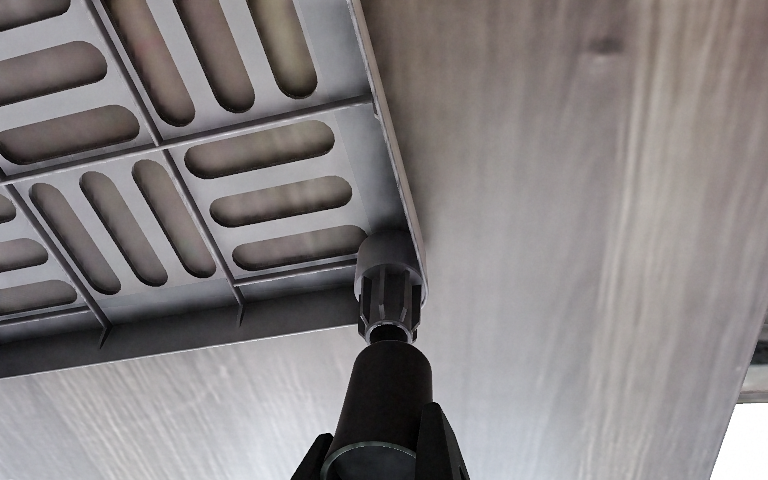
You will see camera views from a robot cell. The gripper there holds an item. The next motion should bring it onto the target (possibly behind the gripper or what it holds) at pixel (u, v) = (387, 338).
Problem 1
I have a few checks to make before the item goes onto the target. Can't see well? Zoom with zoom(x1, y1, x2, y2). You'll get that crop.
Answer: zoom(250, 210, 520, 480)
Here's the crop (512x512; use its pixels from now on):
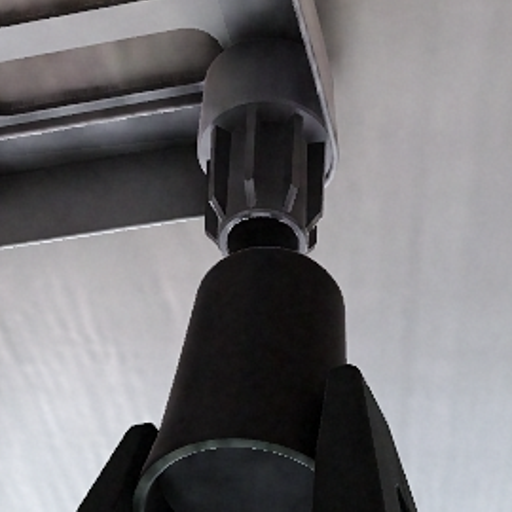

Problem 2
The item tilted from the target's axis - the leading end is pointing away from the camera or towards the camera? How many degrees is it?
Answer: away, 7 degrees

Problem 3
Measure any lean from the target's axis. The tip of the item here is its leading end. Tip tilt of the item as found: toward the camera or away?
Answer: As found, the tip is tilted 7° away from the camera.

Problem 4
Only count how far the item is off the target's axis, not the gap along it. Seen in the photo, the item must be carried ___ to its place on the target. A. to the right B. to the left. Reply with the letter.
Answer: B

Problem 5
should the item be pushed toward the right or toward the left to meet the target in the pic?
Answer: toward the left

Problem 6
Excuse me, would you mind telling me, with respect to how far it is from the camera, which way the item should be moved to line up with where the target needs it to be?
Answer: Nearer the camera

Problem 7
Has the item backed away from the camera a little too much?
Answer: Yes

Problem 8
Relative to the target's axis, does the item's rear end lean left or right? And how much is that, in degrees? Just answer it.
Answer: left, 3 degrees

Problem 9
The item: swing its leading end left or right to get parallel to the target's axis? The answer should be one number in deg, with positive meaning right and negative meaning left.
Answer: -3

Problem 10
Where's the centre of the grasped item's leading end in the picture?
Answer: (270, 301)

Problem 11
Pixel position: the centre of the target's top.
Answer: (261, 244)

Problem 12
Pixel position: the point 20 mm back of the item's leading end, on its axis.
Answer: (259, 399)

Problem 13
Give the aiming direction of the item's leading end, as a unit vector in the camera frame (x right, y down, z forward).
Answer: [0.09, -0.47, 0.88]

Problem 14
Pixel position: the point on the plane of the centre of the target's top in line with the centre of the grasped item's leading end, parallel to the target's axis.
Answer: (272, 262)
